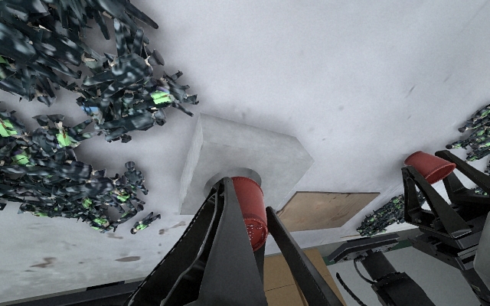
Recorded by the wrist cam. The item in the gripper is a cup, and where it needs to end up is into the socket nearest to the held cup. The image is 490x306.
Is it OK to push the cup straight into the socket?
Not yet. Swing the cup's tail end 20.2 degrees away from the camera, pivoting on its leading end. Then push it straight in.
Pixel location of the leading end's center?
(235, 201)
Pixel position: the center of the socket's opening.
(233, 188)
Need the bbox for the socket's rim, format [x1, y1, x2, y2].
[203, 167, 261, 205]
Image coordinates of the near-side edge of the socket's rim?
(228, 168)
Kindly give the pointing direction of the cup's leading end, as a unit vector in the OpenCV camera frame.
[-0.21, -0.34, 0.92]
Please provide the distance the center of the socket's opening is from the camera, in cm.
13.1 cm
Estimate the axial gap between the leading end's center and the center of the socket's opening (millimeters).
10.5 mm
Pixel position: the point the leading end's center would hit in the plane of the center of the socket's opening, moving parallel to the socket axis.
(233, 189)
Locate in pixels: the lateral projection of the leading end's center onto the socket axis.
(236, 200)
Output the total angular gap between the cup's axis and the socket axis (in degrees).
20.2 degrees
